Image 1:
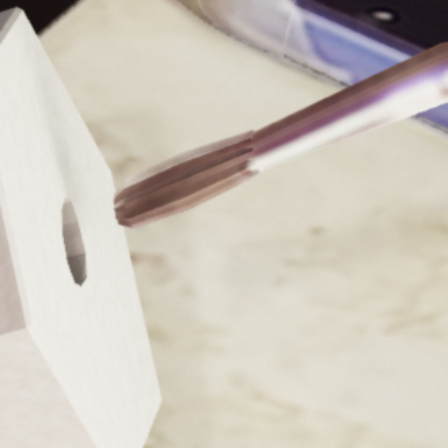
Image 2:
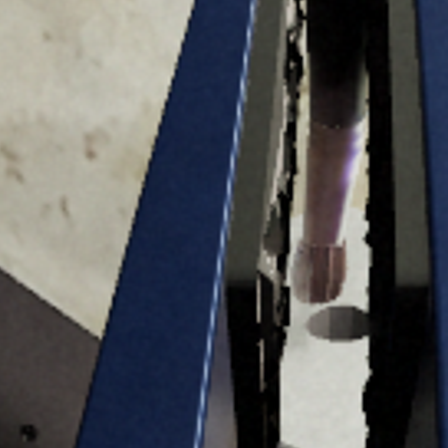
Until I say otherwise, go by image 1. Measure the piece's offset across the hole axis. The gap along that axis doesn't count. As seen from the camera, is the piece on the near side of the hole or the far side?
far
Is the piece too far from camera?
Yes
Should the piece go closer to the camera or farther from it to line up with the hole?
Closer
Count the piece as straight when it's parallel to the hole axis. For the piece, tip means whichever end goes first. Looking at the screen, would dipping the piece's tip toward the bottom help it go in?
No
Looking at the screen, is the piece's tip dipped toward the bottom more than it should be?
Yes
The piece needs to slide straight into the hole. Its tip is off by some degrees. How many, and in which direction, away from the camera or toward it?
6 degrees, away from the camera.
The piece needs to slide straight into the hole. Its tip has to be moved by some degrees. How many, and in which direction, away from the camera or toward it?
6 degrees, toward the camera.
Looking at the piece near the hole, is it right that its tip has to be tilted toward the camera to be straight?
Yes
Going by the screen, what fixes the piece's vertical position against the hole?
Bring it lower
